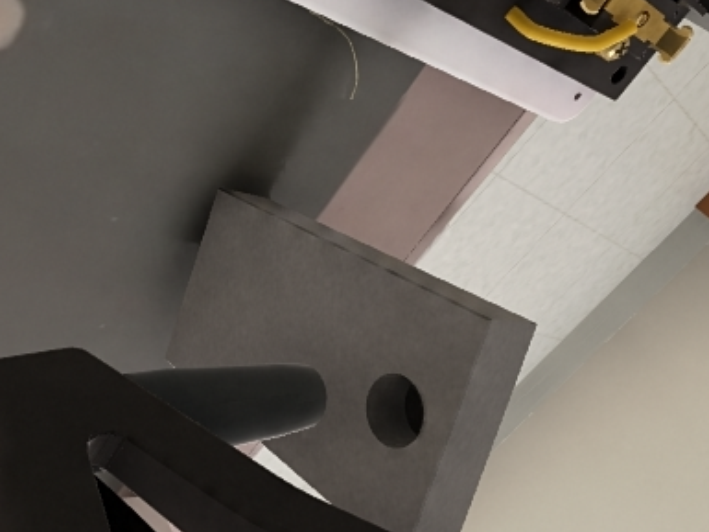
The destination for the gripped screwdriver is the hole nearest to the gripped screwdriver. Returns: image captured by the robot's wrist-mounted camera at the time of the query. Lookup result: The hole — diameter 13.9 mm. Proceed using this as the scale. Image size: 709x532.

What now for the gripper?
Swing the gripped screwdriver's rear end 3 degrees toward the top of the picture and 3 degrees to the far side, pivoting on its leading end. Shift the gripped screwdriver 3.3 mm toward the bottom of the picture and 1.9 mm to the near side. Then push it straight in.
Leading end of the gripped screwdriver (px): (310, 395)
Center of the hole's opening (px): (393, 410)
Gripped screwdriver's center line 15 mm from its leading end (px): (249, 402)
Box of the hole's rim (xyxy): [365, 373, 423, 448]
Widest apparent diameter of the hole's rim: 76 px
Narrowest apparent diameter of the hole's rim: 58 px
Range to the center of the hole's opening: 14.6 cm
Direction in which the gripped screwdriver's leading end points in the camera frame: [0.66, 0.12, 0.74]
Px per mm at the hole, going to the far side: 4.1
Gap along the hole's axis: 20.8 mm
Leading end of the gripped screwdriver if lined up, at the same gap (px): (319, 414)
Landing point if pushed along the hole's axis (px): (384, 392)
